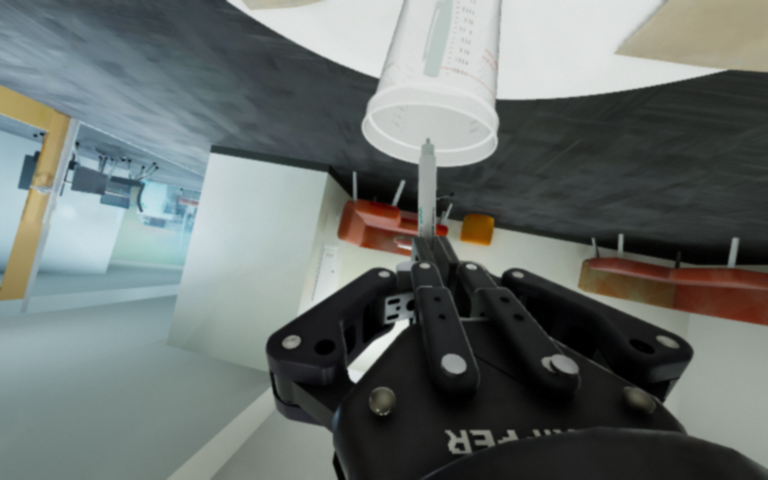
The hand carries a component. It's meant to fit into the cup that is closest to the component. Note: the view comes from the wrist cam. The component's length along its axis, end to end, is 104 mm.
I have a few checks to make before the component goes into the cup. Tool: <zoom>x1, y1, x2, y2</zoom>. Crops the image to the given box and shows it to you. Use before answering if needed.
<zoom>310, 0, 600, 290</zoom>
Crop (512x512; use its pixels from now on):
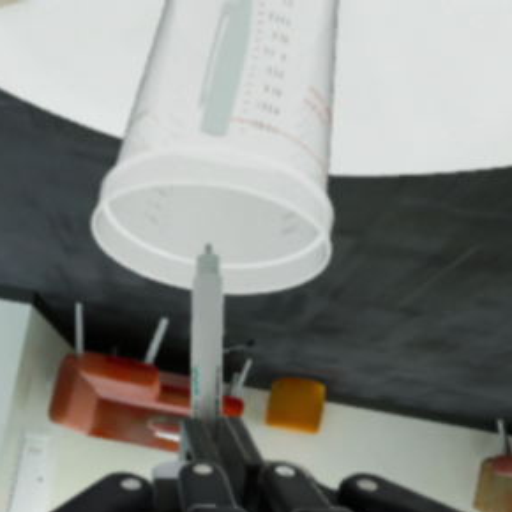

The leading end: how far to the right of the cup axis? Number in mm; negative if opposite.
0

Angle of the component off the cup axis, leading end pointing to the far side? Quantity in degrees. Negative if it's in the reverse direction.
+7

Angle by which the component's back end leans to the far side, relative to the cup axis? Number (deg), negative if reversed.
-7

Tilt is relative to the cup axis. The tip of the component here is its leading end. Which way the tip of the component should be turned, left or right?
It should be turned to the right.

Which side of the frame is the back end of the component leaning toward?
Right

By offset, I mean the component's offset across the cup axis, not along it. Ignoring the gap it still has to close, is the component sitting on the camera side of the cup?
Yes

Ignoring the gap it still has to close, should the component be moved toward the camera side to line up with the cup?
No

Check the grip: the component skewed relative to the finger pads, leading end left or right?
right
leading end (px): [208, 243]
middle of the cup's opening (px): [206, 250]
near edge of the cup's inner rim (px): [217, 187]
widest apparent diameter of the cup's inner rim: 233 px
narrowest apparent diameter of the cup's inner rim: 104 px
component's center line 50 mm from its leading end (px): [206, 366]
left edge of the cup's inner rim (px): [95, 234]
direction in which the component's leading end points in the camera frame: [0.04, -0.98, 0.20]

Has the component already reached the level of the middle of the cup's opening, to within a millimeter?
yes
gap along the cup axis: 1 mm
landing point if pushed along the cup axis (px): [208, 242]
